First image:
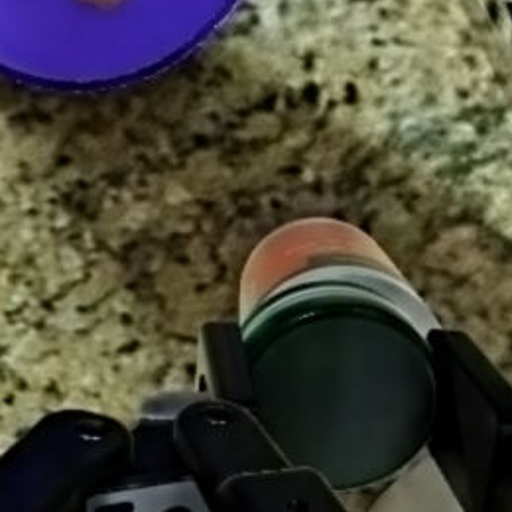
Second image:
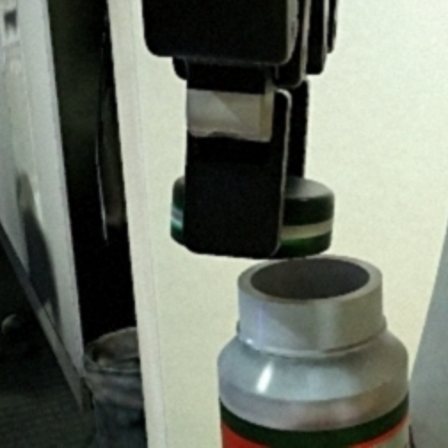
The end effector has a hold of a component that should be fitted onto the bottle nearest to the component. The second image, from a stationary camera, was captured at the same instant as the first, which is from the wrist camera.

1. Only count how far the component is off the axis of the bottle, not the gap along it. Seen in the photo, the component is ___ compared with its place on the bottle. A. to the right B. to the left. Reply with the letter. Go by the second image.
B

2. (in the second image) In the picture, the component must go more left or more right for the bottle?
More right

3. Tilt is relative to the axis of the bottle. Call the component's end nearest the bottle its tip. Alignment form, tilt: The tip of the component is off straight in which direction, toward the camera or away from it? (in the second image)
The tip is off straight by 4° toward the camera.

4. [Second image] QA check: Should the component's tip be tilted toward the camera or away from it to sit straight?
The tip should be tilted 4° away from the camera.

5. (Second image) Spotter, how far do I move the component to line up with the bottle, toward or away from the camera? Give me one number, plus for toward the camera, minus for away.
-7.3 mm

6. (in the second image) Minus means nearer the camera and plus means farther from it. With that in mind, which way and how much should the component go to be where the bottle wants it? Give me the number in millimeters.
+7.3 mm

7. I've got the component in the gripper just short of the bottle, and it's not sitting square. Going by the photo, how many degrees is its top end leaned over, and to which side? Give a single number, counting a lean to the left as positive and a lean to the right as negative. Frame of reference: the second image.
-7°

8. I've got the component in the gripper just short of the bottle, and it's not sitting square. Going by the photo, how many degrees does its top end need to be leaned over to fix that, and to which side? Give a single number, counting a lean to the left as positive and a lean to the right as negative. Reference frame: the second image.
7°
